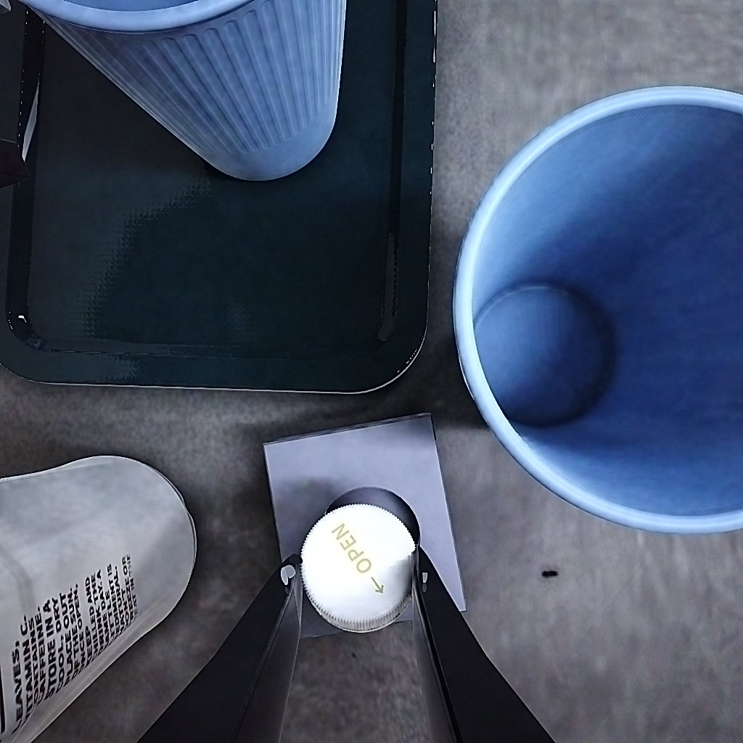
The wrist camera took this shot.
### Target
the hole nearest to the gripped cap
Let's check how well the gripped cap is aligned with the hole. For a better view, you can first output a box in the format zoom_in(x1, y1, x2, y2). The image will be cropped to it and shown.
zoom_in(300, 410, 550, 660)
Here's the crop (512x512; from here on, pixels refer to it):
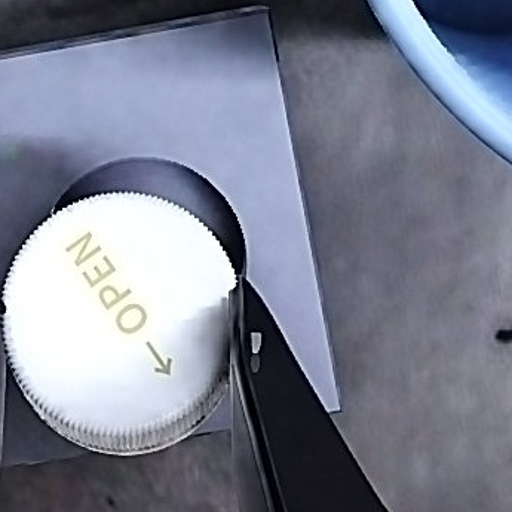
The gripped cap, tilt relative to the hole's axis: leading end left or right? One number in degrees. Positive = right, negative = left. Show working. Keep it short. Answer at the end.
Leading end at (127, 334)
10 mm back along its center line: (122, 316)
If it were straight, that would be at (123, 356)
The difference has a component of 1.7 px left
At about 7.94 px/mm, that's 1.7 / 7.94 = 0.2 mm
Its tail end leans asin(0.2 / 10) = 1° that way, so its leading end points right
=> 1
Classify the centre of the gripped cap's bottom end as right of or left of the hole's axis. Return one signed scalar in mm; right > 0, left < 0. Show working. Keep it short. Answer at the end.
Leading end at (127, 334), hole at (142, 262)
Gap along the axis ≈ 21.7 mm
Pushed straight in, it lands at (134, 293)
Its miss has a component of 8.3 px left
Scale that way ≈ 6.61 px/mm
Offset = 8.3 / 6.61 = 1.3 mm
=> -1.3
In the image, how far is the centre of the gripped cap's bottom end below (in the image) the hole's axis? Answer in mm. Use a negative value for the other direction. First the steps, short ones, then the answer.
Leading end at (127, 334), hole at (142, 262)
Gap along the axis ≈ 21.7 mm
Pushed straight in, it lands at (134, 293)
Its miss has a component of 31.5 px down in the image
Scale that way ≈ 6.71 px/mm
Offset = 31.5 / 6.71 = 4.7 mm
=> 4.7
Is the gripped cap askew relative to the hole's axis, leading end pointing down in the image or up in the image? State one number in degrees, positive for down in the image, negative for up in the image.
28
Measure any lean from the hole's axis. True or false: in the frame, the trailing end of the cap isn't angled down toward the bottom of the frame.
True
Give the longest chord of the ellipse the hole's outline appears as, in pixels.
212 px
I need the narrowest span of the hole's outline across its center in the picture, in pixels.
206 px
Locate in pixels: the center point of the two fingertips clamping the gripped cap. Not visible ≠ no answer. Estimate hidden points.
(123, 323)
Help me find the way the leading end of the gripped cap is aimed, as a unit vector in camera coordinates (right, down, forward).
[0.05, 0.51, 0.86]
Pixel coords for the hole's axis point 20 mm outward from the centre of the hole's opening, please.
(137, 295)
